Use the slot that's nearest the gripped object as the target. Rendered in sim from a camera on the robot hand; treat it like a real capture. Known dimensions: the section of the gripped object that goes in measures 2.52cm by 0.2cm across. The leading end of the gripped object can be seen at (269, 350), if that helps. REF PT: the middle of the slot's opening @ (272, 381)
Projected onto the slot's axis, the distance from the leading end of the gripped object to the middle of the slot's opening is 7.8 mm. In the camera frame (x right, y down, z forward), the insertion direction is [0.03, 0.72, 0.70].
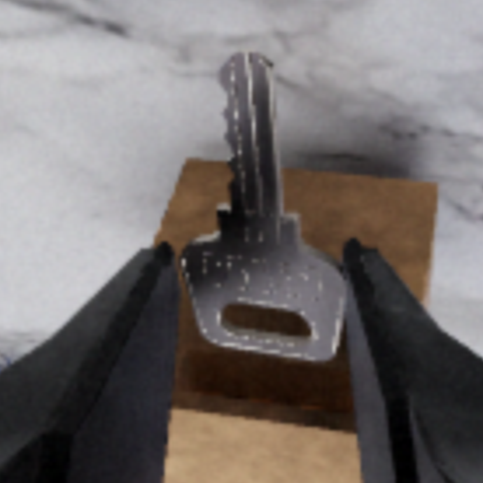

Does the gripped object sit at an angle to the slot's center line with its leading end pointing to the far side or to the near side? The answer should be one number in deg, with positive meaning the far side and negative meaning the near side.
-12
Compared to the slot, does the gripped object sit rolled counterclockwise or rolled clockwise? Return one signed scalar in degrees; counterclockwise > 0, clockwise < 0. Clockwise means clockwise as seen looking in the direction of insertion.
-5
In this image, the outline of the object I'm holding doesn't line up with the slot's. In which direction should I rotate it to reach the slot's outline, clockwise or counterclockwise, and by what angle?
Counterclockwise, 5°.
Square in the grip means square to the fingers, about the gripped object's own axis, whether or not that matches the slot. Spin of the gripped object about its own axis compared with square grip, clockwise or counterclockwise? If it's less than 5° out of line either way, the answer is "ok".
clockwise
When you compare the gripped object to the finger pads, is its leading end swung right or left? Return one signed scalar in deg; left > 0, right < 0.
-1
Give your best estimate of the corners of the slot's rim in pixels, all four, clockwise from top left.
(186, 349), (371, 373), (364, 416), (172, 389)
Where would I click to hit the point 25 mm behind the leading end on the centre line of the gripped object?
(258, 219)
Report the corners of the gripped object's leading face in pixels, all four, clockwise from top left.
(209, 336), (335, 356), (332, 365), (204, 344)
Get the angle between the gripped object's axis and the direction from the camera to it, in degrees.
48
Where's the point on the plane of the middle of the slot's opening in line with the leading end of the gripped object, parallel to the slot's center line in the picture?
(272, 379)
